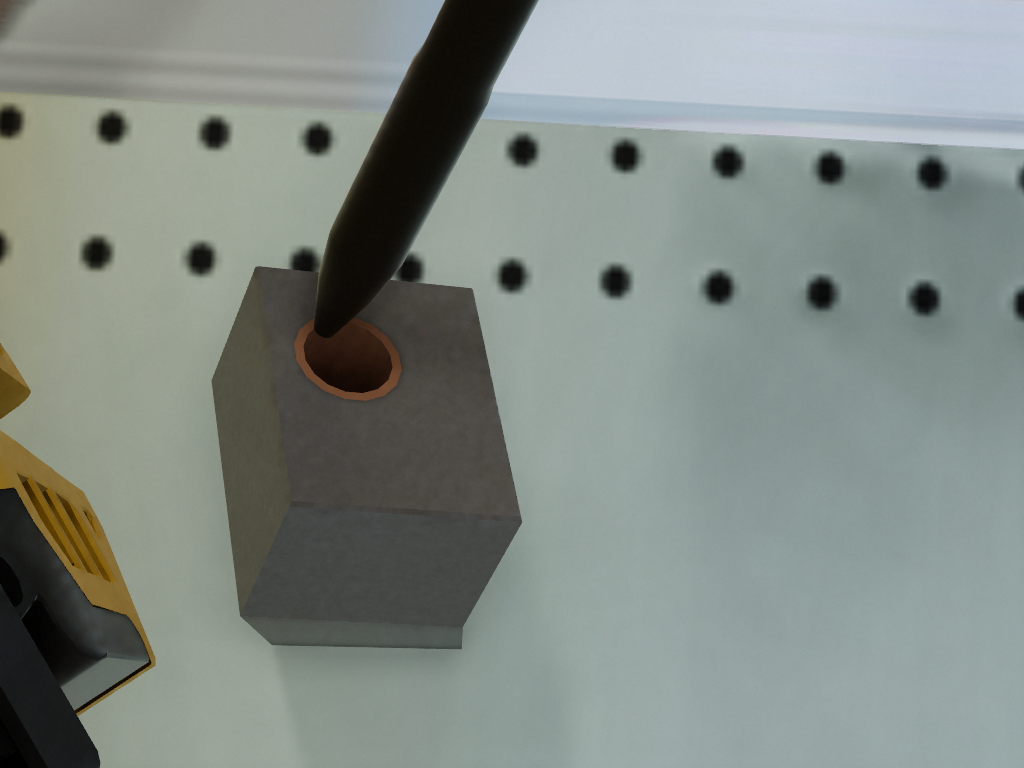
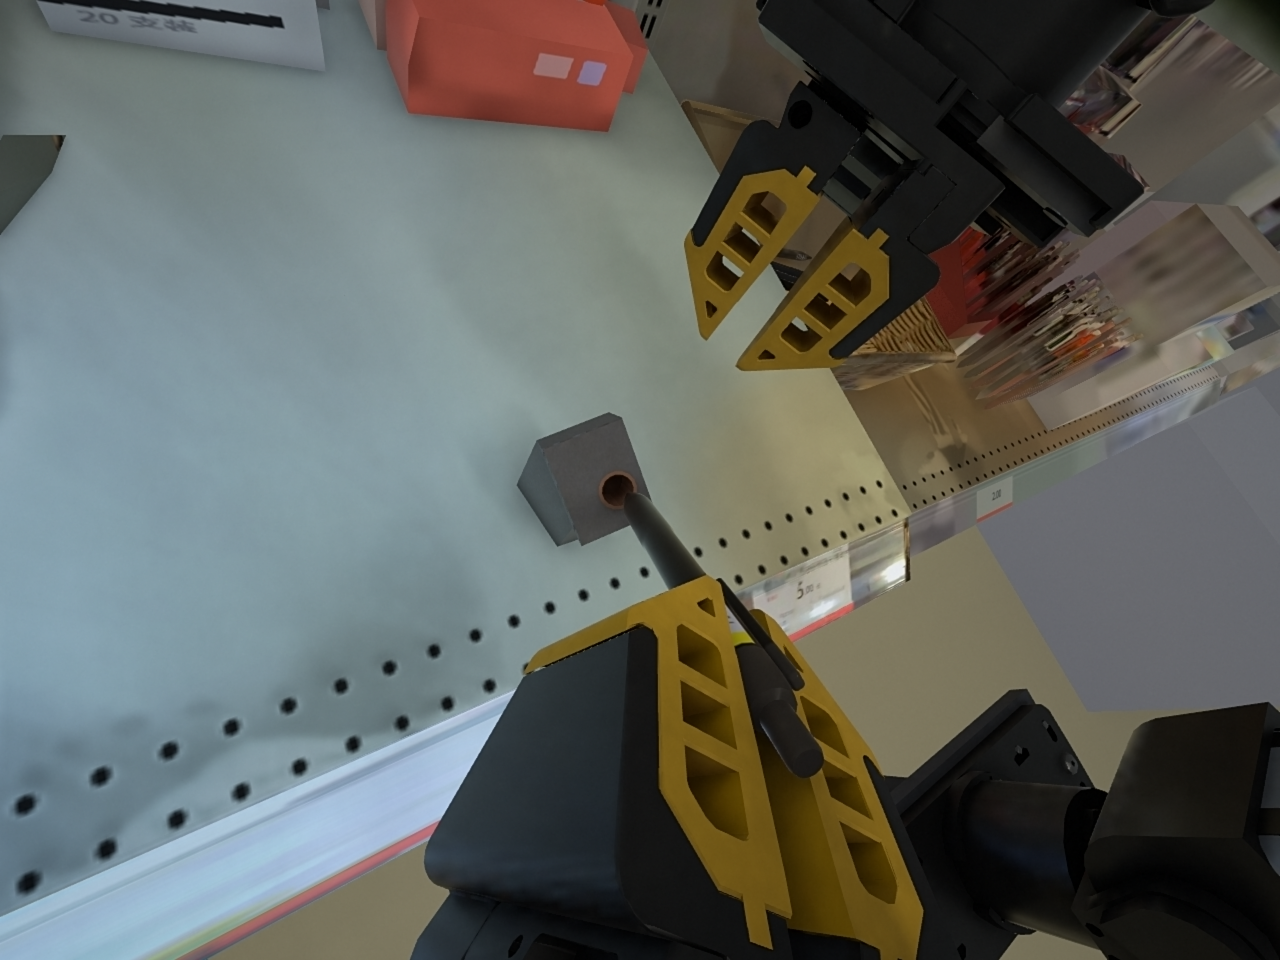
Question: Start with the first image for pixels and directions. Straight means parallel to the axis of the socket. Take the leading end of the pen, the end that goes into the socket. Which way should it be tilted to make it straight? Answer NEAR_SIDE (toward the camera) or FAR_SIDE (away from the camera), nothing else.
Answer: FAR_SIDE
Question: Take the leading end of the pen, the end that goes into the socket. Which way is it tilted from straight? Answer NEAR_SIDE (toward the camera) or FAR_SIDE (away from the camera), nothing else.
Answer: NEAR_SIDE
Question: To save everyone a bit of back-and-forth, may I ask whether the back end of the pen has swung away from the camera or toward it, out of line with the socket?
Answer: Away
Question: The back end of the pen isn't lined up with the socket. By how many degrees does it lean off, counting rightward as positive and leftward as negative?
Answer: +2.4°
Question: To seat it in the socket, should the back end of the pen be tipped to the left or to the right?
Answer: left
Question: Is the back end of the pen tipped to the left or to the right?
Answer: right
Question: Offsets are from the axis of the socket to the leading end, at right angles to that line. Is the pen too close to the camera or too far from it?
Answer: Too far
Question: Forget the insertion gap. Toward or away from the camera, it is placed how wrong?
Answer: Too far away from the camera
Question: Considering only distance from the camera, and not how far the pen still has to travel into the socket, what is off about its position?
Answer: It is too far from the camera
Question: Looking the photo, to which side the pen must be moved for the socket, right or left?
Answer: Right
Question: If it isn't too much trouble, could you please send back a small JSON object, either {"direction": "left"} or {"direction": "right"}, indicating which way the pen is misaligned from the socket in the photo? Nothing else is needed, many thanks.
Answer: {"direction": "left"}
